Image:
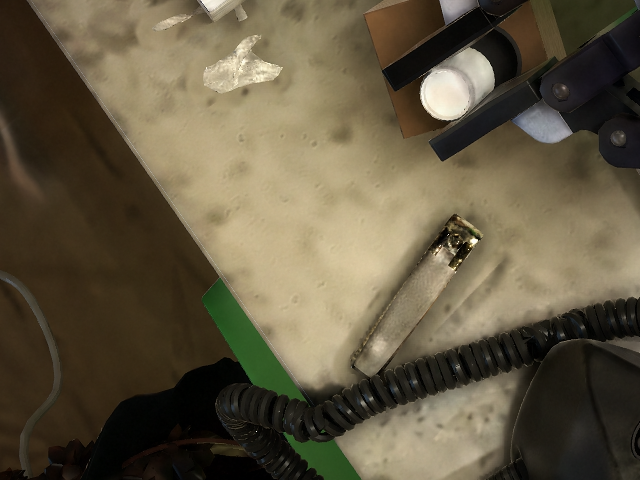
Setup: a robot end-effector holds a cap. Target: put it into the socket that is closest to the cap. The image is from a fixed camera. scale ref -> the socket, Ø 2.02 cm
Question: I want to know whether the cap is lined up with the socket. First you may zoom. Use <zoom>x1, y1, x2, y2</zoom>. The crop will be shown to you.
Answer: <zoom>390, 0, 570, 180</zoom>
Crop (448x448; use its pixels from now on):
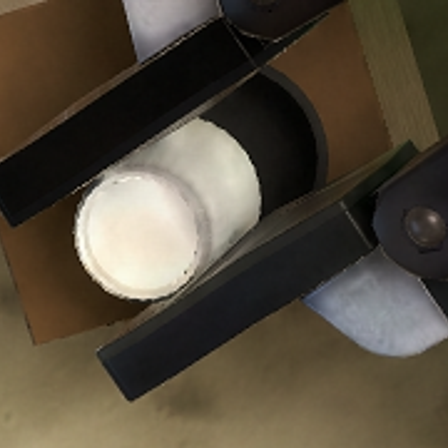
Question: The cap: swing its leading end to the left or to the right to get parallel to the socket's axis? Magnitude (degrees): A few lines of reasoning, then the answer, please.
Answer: Leading end at (184, 194)
10 mm back along its center line: (161, 214)
If it were straight, that would be at (164, 213)
The difference has a component of 2.6 px to the left
At about 8.88 px/mm, that's 2.6 / 8.88 = 0.3 mm
Its back end leans asin(0.3 / 10) = 2° that way, so its leading end points to the right
Final answer: left, 2°
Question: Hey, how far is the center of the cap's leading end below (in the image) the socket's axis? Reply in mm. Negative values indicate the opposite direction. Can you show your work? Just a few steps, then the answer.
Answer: Leading end at (184, 194), socket at (231, 155)
Gap along the axis ≈ 7.9 mm
Pushed straight in, it lands at (199, 180)
Its miss has a component of 26.7 px toward the bottom of the picture
Scale that way ≈ 8.66 px/mm
Offset = 26.7 / 8.66 = 3.1 mm
Final answer: 3.1
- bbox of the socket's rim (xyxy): [146, 67, 316, 242]
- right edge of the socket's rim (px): (319, 160)
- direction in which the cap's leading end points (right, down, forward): [0.32, -0.30, 0.90]
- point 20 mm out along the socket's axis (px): (192, 191)
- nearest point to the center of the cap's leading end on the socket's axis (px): (216, 169)
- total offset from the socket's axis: 4.7 mm
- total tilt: 2°
